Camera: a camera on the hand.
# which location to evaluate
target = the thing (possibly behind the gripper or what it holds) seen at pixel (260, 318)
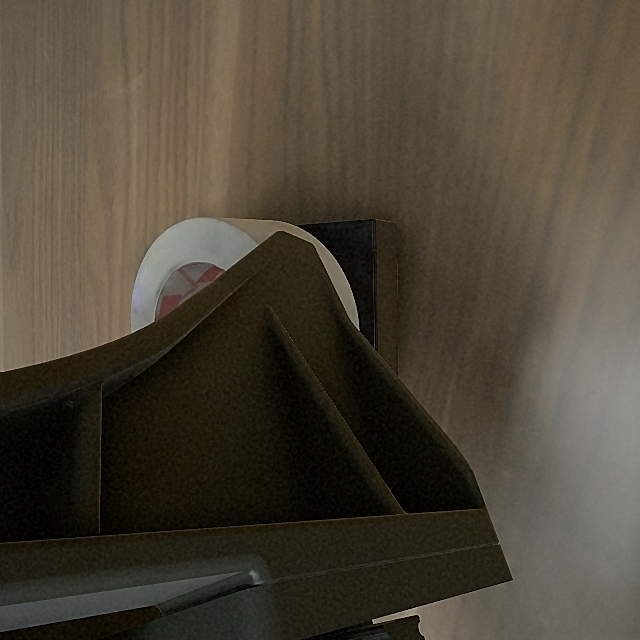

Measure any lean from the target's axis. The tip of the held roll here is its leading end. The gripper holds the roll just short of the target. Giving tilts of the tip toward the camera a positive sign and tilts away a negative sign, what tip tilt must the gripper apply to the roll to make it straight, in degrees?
-5°
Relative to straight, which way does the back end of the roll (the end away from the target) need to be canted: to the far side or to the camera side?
Camera side
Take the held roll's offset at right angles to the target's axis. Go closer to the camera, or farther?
Farther.
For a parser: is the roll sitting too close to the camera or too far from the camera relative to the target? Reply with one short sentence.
It is too close to the camera.
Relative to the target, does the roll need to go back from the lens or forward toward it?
Back from the lens, 16.1 mm.
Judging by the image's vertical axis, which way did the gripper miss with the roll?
Down
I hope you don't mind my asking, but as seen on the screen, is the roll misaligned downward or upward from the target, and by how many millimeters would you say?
Downward, 3.3 mm
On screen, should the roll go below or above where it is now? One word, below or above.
above
